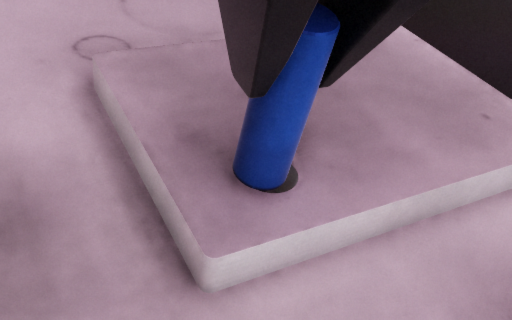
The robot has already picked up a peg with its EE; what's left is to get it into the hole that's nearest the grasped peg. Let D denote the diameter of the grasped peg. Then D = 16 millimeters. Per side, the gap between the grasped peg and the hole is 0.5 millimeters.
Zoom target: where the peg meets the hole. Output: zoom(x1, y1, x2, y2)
zoom(100, 0, 390, 290)
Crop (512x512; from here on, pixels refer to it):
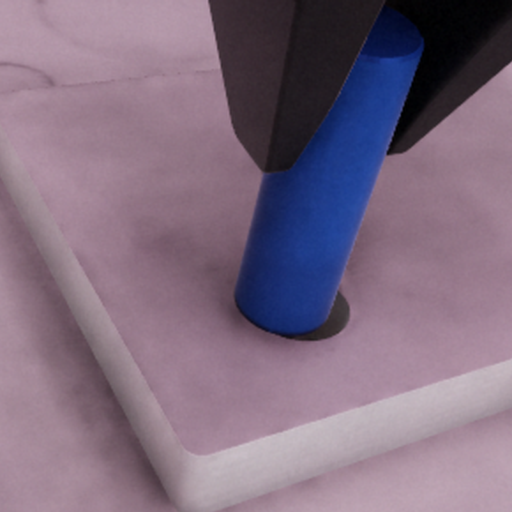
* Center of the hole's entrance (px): (298, 304)
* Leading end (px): (281, 302)
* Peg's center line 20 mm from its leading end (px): (309, 208)
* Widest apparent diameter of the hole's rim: 103 px
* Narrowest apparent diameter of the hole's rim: 65 px
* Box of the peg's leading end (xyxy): [233, 267, 329, 338]
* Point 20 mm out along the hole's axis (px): (319, 206)
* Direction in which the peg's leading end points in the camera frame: [-0.20, 0.71, 0.68]
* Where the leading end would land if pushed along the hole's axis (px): (279, 312)
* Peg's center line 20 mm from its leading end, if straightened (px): (301, 200)
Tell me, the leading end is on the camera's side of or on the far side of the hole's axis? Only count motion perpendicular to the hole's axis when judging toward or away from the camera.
Camera's side
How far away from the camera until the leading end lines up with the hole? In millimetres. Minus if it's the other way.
+3
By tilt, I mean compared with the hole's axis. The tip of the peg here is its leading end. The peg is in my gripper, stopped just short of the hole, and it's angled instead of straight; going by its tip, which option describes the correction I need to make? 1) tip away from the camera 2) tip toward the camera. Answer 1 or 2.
2
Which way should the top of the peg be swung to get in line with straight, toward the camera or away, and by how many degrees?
Away from the camera, 4.2°
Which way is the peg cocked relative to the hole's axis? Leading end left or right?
Left
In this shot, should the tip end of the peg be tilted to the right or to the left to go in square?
It should be tilted to the right.
